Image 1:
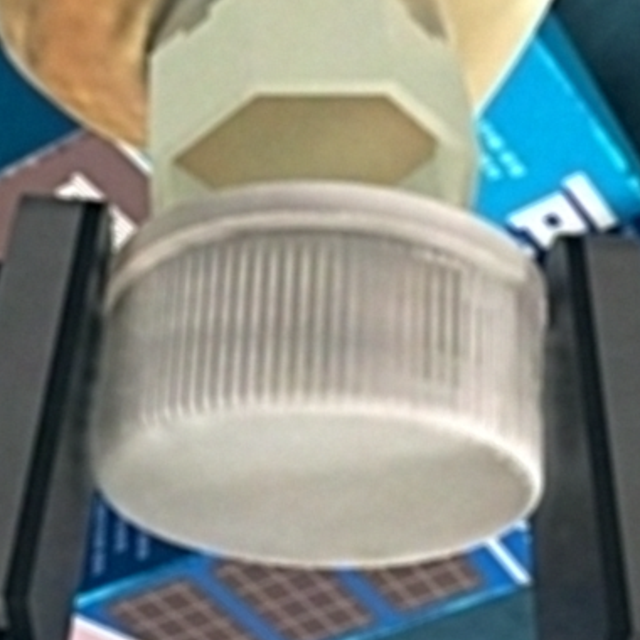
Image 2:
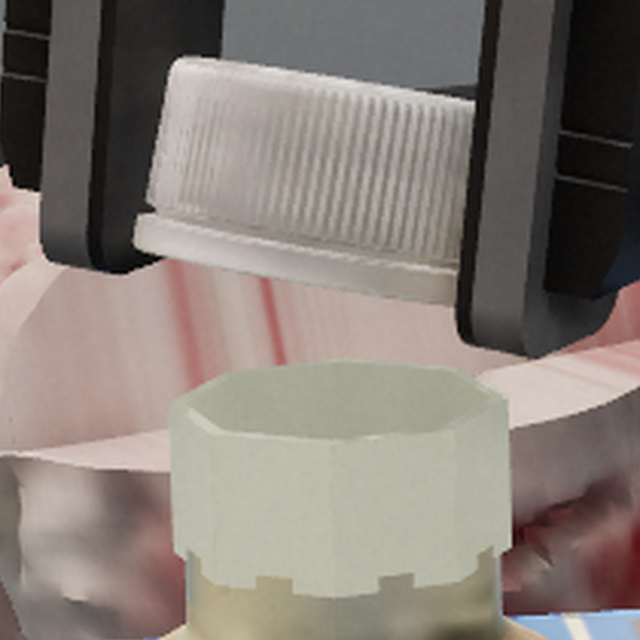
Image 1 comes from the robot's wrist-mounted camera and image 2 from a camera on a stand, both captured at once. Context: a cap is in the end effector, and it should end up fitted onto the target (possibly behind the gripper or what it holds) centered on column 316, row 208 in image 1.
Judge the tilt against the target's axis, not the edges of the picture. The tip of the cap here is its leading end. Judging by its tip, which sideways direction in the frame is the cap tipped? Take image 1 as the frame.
Right
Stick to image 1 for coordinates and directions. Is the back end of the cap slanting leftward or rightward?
It slants leftward.
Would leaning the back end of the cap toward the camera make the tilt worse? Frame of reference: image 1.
No
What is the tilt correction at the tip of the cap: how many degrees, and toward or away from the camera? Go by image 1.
14.2° away from the camera
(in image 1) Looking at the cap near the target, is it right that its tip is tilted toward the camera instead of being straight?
Yes
